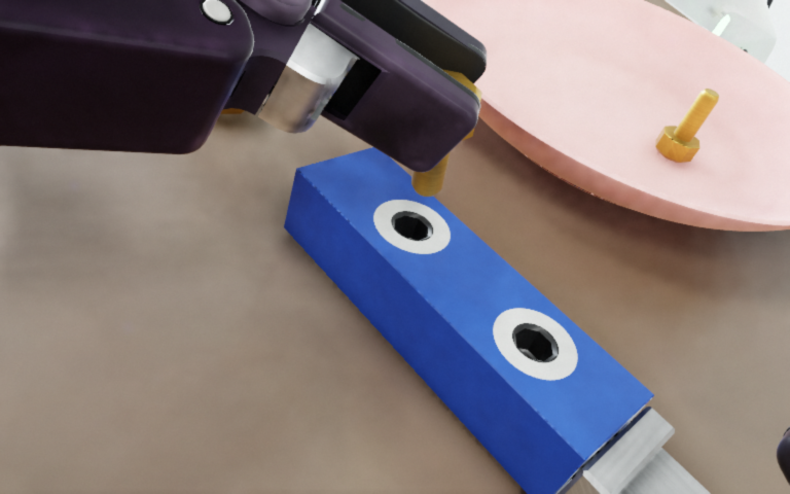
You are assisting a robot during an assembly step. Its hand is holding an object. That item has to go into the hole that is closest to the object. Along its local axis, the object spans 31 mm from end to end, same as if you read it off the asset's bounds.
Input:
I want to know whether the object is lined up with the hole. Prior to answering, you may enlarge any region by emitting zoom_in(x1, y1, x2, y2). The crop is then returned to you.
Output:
zoom_in(380, 160, 490, 270)
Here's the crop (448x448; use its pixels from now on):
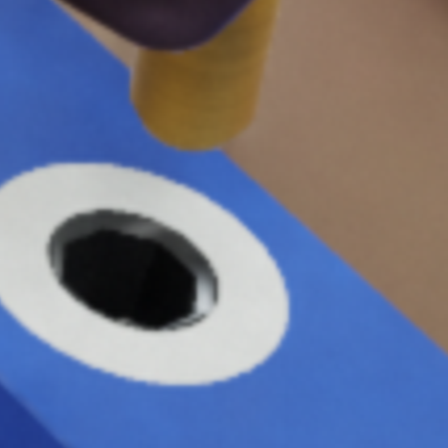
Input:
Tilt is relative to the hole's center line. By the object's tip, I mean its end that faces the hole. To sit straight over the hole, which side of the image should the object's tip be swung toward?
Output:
Left
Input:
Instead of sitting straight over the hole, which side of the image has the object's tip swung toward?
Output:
Right
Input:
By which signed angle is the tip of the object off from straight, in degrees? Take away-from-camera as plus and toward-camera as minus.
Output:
+10.9°
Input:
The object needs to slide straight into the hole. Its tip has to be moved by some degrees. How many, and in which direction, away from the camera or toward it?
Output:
10.9 degrees, toward the camera.
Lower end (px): [189, 117]
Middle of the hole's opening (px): [134, 269]
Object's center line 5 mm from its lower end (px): [200, 59]
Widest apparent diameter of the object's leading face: 121 px
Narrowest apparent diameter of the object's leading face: 86 px
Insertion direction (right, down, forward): [-0.26, 0.71, 0.65]
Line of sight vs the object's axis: 44.9°
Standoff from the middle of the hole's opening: 12.4 mm
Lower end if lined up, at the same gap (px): [191, 121]
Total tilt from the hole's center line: 13.0°
